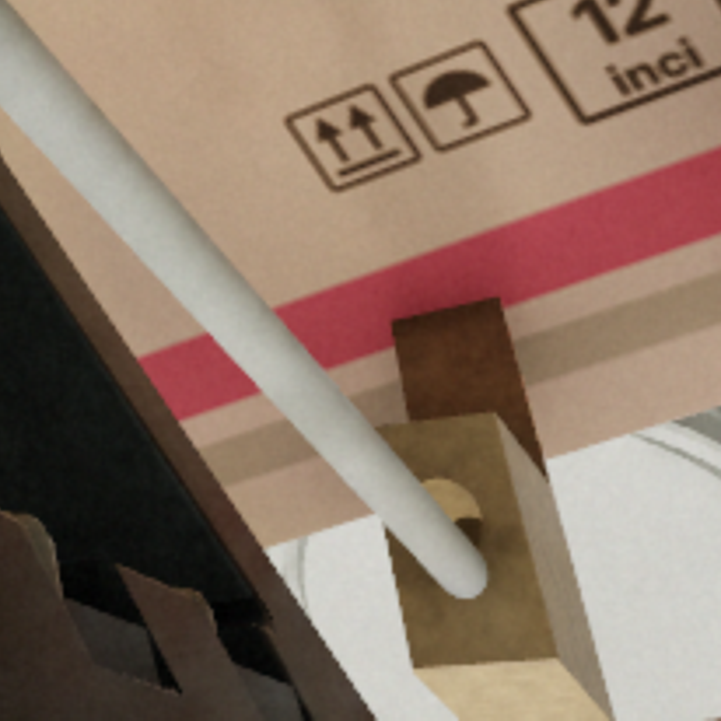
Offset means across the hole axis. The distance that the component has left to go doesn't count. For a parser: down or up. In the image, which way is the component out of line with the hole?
down
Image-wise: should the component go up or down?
Up
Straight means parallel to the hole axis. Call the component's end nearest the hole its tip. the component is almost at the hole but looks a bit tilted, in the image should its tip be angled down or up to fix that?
its tip should be angled down.
